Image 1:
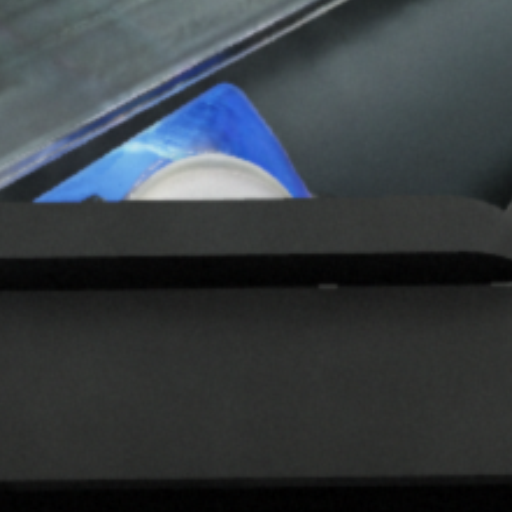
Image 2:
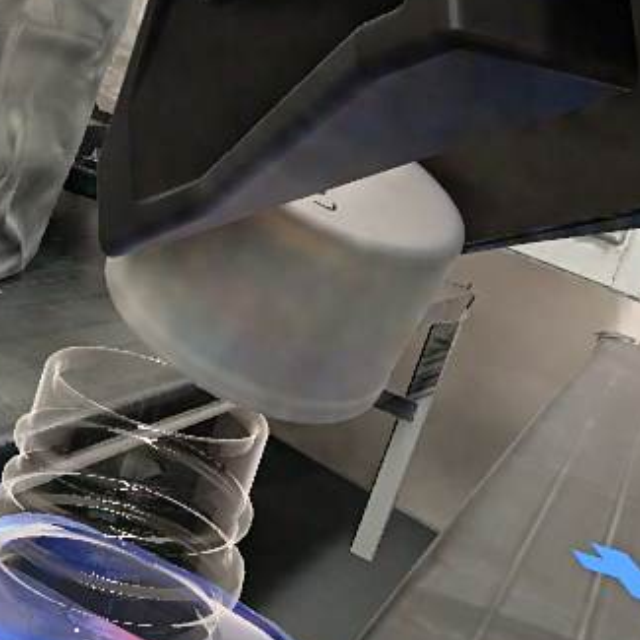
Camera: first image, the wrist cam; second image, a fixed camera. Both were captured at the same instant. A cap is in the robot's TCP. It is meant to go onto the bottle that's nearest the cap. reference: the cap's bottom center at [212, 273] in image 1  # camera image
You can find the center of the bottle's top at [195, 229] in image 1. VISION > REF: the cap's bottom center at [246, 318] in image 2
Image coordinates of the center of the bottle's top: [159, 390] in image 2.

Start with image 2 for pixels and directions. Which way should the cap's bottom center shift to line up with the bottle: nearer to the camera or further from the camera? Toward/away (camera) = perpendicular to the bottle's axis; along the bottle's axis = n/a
further
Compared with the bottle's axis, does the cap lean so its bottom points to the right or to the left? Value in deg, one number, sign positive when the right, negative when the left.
-8
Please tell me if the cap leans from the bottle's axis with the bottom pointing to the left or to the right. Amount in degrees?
8° left
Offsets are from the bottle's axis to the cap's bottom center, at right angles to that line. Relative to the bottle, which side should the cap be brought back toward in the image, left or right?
Left
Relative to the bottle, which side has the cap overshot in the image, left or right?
Right
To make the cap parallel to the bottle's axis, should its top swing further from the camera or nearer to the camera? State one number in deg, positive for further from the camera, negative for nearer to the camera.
18
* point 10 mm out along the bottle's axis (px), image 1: [199, 218]
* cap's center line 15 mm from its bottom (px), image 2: [295, 228]
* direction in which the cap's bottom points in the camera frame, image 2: [-0.42, 0.80, 0.43]
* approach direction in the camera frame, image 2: [-0.32, 0.94, 0.14]
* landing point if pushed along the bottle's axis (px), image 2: [210, 422]
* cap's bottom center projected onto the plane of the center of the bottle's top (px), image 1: [205, 286]
